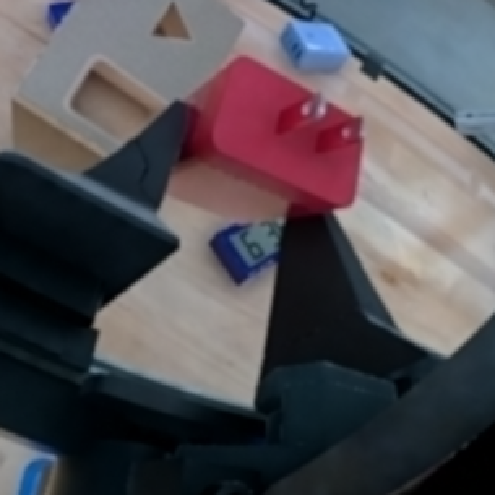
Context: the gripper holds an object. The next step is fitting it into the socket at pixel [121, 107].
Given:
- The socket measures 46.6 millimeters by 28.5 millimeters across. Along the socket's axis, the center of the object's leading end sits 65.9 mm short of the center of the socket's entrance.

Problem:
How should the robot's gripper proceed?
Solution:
Tilt the object's tail end 14.4 degrees down in the image and 3.0 degrees away from the camera, pivoting on its leading end. Turn it 7.3 degrees clockwise, as seen from its tail end. Shift the object 26 mm up in the image and 9 mm toward the camera. Then slide it straight in.
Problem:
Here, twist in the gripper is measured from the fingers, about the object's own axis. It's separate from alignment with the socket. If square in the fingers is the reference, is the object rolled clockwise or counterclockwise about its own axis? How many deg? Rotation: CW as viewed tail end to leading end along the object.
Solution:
6.8 degrees counterclockwise
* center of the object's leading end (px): (203, 171)
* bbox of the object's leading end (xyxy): [134, 112, 263, 227]
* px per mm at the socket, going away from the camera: 2.0
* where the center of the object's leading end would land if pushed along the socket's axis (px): (138, 160)
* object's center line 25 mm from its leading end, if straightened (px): (243, 178)
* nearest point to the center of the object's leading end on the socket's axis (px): (182, 98)
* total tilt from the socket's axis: 14.7 degrees
